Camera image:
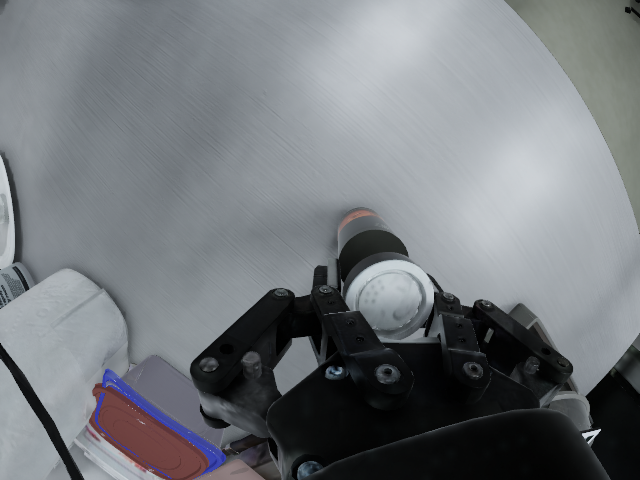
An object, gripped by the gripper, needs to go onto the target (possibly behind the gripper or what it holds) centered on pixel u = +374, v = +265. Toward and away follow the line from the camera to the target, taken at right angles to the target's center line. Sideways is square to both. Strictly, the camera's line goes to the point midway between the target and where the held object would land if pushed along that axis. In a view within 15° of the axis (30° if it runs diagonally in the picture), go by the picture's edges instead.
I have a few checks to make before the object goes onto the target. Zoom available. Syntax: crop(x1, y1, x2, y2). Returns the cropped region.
crop(300, 180, 440, 320)
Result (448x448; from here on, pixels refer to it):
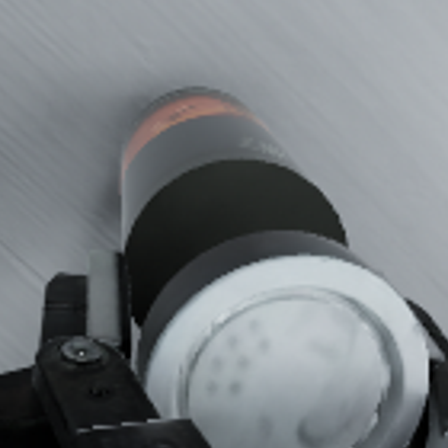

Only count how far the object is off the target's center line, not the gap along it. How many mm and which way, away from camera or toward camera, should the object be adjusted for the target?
4.5 mm toward the camera.
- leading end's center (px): (271, 361)
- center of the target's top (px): (237, 272)
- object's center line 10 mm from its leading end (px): (285, 391)
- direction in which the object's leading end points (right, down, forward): [0.01, -0.24, 0.97]
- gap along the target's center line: 27.2 mm
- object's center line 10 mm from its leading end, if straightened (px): (282, 392)
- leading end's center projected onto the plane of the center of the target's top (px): (248, 293)
